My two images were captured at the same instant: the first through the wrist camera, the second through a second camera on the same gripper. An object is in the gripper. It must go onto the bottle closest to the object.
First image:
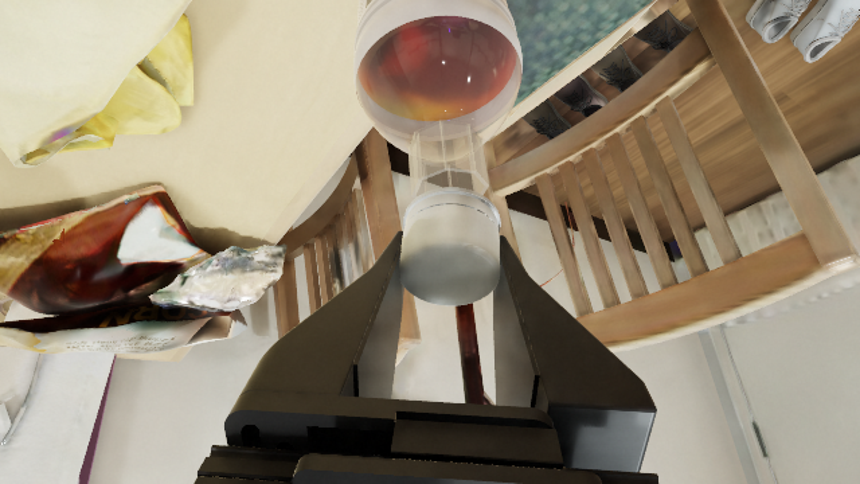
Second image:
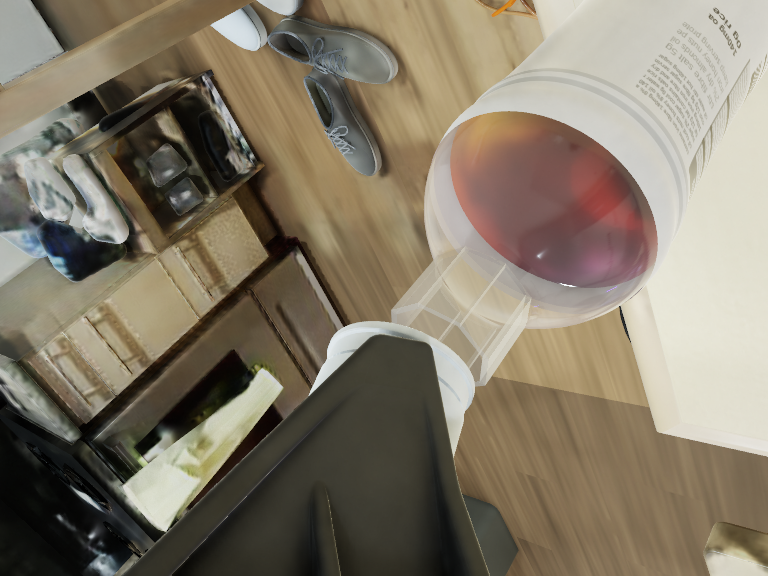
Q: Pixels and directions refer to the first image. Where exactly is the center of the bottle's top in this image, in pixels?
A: (450, 191)
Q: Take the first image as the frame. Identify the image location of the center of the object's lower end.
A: (451, 222)
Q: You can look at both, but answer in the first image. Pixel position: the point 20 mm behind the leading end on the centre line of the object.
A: (450, 269)
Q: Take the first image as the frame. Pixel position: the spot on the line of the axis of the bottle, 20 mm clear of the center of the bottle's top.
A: (456, 244)
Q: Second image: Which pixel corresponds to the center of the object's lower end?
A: (401, 369)
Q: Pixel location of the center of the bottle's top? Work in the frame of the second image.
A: (437, 347)
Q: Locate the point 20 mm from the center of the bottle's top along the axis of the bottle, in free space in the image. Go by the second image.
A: (384, 414)
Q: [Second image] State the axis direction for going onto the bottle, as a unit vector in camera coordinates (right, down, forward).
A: [0.57, -0.63, 0.53]
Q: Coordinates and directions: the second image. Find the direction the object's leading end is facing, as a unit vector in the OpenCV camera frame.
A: [0.32, -0.73, 0.61]
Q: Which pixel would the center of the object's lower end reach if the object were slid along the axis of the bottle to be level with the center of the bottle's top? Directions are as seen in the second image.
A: (427, 337)
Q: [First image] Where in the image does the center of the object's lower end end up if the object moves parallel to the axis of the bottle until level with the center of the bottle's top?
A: (448, 196)
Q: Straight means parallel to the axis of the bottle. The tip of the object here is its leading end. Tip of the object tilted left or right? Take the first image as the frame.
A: Right
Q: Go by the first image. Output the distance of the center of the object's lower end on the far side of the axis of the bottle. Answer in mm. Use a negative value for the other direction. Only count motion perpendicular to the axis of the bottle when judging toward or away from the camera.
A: 3.1
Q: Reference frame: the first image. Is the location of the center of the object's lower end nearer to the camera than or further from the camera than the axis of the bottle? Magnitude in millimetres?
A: further, 3.1 mm
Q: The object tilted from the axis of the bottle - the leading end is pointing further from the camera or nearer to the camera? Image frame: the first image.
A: further
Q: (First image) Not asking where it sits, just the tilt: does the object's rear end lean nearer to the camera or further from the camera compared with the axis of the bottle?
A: nearer
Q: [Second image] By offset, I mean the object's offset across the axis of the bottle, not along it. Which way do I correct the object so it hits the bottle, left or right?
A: right
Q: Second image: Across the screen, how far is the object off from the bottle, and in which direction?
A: 3.0 mm to the left
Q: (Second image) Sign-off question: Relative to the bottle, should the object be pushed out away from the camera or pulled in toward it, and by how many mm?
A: Out away from the camera, 0.8 mm
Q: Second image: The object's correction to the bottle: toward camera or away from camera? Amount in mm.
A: Away from camera, 0.8 mm.
